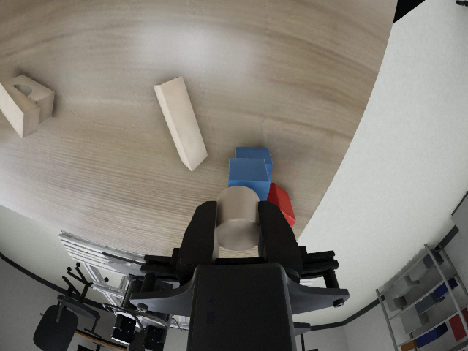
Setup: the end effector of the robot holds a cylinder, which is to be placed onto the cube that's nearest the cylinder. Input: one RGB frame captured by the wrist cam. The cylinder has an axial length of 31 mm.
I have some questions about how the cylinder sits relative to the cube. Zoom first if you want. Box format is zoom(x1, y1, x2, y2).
zoom(170, 130, 290, 250)
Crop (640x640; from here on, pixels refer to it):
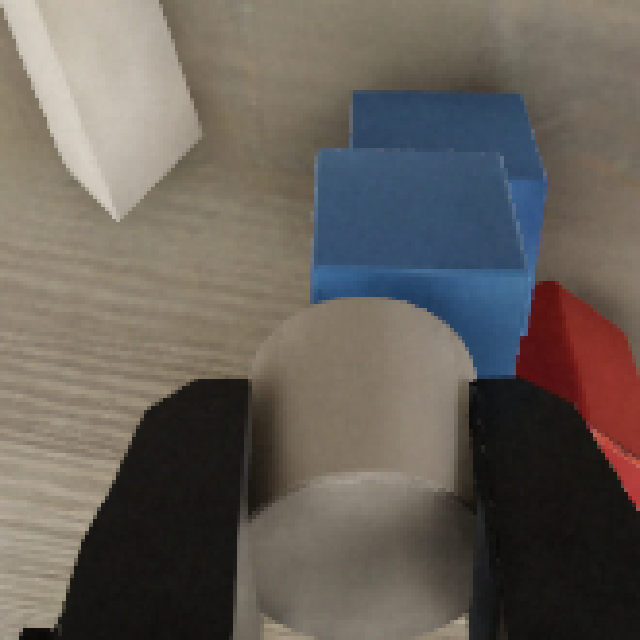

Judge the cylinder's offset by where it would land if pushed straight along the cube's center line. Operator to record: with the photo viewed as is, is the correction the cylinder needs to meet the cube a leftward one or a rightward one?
Rightward

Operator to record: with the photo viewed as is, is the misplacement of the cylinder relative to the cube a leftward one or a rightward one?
Leftward

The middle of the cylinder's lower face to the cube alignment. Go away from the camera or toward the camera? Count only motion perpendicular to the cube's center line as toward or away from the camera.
Toward

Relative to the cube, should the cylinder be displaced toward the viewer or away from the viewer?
Toward the viewer

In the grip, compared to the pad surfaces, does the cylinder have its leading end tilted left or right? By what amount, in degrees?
0°

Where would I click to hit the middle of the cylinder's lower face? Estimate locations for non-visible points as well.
(362, 384)

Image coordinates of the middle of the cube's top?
(414, 360)

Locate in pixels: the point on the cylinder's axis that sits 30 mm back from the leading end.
(365, 564)

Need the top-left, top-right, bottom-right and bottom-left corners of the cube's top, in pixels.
(310, 268), (532, 272), (505, 440), (308, 437)

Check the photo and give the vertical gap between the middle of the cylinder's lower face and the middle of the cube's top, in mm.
2.6 mm

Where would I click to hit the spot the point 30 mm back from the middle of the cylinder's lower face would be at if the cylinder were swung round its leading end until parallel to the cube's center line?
(366, 568)

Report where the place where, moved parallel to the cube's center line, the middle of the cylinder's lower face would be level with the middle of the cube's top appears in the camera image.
(362, 371)

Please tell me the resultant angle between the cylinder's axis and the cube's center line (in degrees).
1°
